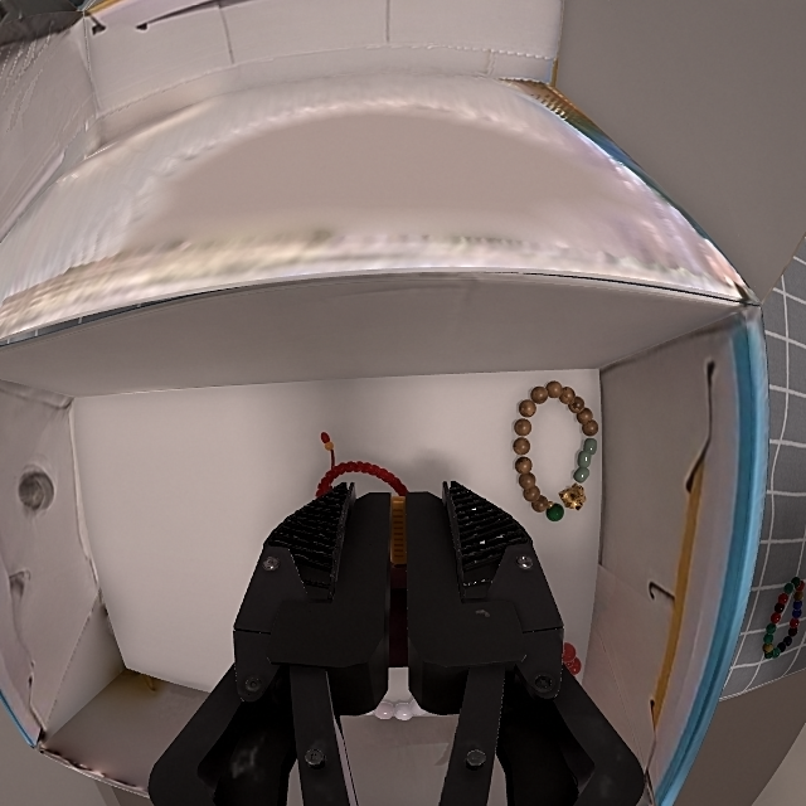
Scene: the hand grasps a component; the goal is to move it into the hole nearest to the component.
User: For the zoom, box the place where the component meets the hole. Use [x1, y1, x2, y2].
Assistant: [350, 480, 480, 610]
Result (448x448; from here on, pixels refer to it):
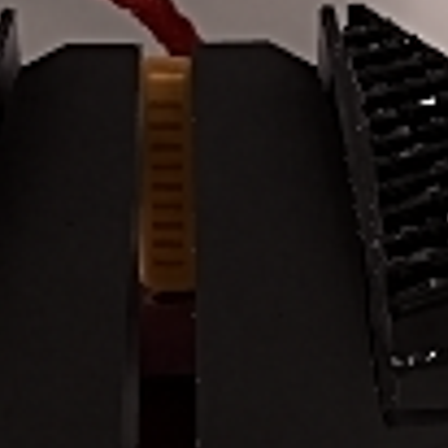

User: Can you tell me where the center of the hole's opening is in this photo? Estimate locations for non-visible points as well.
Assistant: (185, 296)

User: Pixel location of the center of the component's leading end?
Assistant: (171, 287)

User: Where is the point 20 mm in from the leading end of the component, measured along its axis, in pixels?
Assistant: (167, 141)

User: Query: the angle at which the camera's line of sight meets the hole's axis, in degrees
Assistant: 70

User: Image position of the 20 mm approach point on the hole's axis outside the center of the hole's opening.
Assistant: (168, 138)

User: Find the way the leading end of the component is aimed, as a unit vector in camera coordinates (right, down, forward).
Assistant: [0.02, 0.99, 0.15]

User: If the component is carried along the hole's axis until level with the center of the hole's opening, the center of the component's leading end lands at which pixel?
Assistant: (171, 292)

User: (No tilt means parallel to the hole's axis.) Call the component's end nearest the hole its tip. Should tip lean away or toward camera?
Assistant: toward

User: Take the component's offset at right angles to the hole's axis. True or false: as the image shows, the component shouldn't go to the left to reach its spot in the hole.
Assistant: True

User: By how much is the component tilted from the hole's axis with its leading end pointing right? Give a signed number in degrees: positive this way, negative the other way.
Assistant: -4

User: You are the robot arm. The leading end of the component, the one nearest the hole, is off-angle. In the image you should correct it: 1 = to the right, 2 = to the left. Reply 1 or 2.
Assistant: 1
